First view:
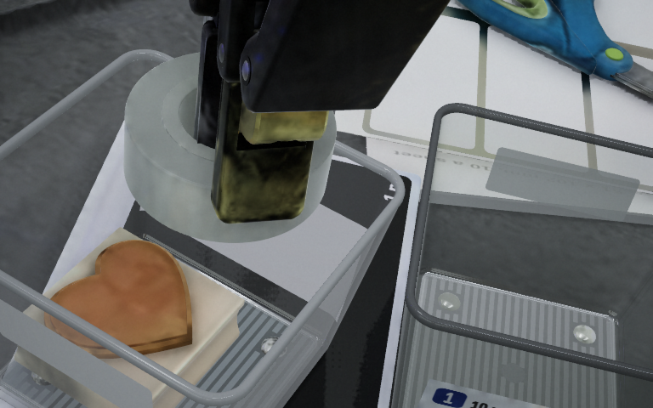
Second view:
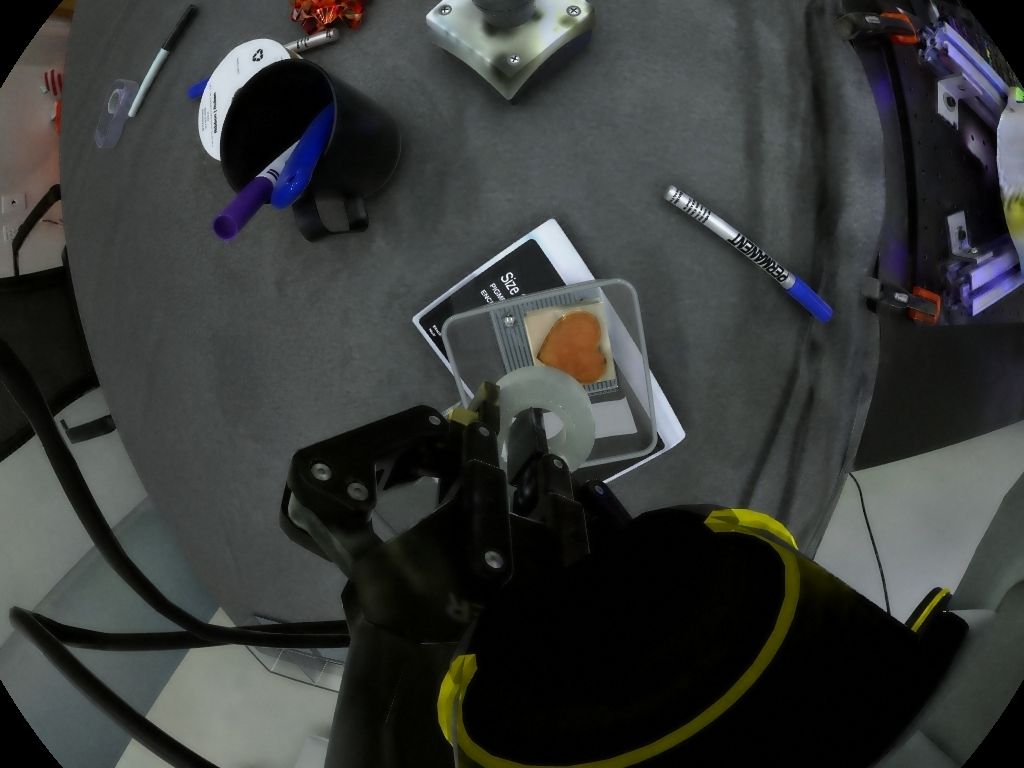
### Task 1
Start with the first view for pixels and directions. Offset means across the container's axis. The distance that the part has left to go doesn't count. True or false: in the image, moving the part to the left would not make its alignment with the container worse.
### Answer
True
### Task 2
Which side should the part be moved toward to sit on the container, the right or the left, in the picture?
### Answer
left
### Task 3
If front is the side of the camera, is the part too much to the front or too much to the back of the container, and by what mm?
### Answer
Too much to the back, 1 mm.
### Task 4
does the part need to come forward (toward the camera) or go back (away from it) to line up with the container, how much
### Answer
forward, 1 mm
